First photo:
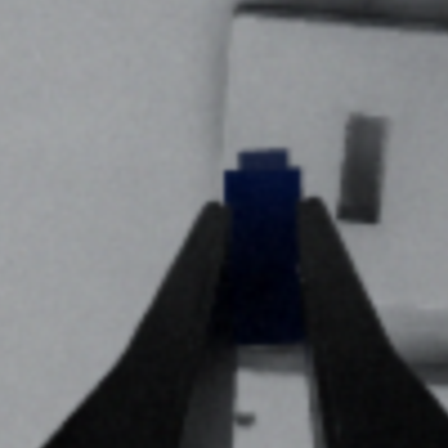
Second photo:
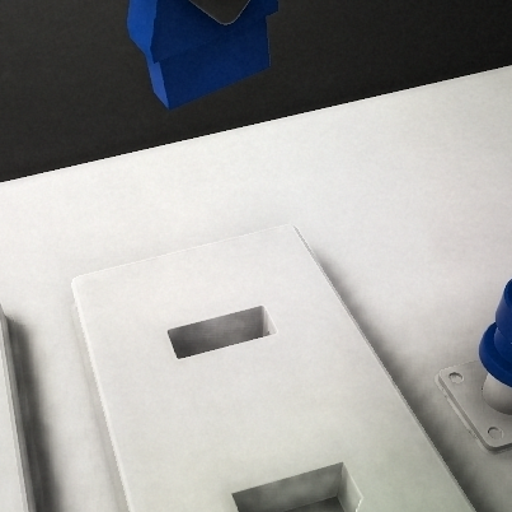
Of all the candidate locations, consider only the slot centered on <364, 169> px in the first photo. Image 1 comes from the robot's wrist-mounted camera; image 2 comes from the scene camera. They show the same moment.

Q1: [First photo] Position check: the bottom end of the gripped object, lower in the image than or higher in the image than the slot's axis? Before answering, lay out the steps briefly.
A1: Leading end at [267, 212], slot at [364, 169]
Gap along the axis ≈ 42.4 mm
Pushed straight in, it lands at [273, 135]
Its miss has a component of 34.3 px toward the top of the picture
Scale that way ≈ 5.64 px/mm
Offset = 34.3 / 5.64 = 6.1 mm
Answer: higher
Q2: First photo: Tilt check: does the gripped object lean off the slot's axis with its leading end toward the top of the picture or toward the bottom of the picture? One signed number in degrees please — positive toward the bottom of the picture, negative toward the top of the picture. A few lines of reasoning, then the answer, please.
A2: Leading end at [267, 212]
20 mm back along its center line: [267, 283]
If it were straight, that would be at [264, 265]
The difference has a component of 18.9 px toward the bottom of the picture
At about 7.91 px/mm, that's 18.9 / 7.91 = 2.4 mm
Its rear end leans asin(2.4 / 20) = 7° that way, so its leading end points toward the top of the picture
Answer: -7
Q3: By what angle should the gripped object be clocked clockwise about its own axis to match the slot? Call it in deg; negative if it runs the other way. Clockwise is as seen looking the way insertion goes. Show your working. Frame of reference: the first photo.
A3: Across its leading end, its midline runs from [243, 213] to [291, 210]
Matched to the slot, that would run from [243, 210] to [291, 213]
So it's rolled about 8° counterclockwise
Answer: +8
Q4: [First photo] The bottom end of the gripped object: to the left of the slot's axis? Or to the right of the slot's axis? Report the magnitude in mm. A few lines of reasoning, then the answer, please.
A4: Leading end at [267, 212], slot at [364, 169]
Gap along the axis ≈ 42.4 mm
Pushed straight in, it lands at [273, 135]
Its miss has a component of 91.0 px left
Scale that way ≈ 5.79 px/mm
Offset = 91.0 / 5.79 = 15.7 mm
Answer: left, 15.7 mm
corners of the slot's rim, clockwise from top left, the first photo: [348, 112], [392, 116], [378, 224], [336, 221]
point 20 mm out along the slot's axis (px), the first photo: [371, 204]
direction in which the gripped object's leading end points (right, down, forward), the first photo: [-0.01, -0.48, 0.87]
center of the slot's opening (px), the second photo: [221, 331]
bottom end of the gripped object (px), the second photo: [211, 79]
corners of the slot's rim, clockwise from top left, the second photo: [166, 329], [263, 304], [278, 332], [177, 359]
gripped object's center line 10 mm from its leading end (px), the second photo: [202, 21]
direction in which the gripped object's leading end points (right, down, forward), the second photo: [0.20, 0.63, 0.75]
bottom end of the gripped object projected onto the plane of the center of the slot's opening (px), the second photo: [218, 269]
